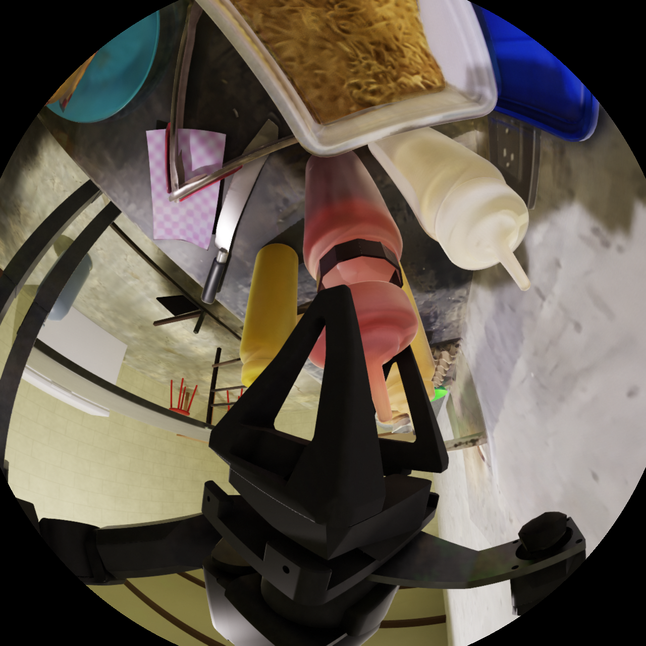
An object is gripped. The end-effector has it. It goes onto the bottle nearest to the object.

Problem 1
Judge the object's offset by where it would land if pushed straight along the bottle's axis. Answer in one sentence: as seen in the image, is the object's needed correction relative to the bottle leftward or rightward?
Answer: Its needed correction is rightward.

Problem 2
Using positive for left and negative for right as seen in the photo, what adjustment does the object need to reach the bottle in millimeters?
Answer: -6 mm

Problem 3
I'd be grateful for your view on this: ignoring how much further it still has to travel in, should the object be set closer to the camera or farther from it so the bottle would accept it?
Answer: farther

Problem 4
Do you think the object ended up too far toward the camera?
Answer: Yes

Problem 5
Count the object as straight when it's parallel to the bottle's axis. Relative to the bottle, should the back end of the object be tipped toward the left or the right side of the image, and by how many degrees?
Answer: Toward the left side, 7 degrees

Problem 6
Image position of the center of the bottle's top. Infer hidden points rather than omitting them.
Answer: (361, 288)

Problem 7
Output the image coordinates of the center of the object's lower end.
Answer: (356, 318)

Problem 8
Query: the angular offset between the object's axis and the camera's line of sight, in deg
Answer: 54 deg

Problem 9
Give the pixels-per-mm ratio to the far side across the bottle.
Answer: 1.2

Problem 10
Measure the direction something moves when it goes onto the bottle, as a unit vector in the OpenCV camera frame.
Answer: [-0.05, -0.82, 0.57]

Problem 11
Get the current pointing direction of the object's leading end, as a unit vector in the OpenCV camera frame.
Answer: [-0.15, -0.78, 0.60]

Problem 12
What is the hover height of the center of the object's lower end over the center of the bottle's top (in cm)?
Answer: 2.1 cm

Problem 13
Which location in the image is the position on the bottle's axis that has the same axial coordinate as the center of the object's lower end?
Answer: (367, 318)

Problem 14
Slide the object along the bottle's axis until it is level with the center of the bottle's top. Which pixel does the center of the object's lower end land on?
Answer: (351, 287)
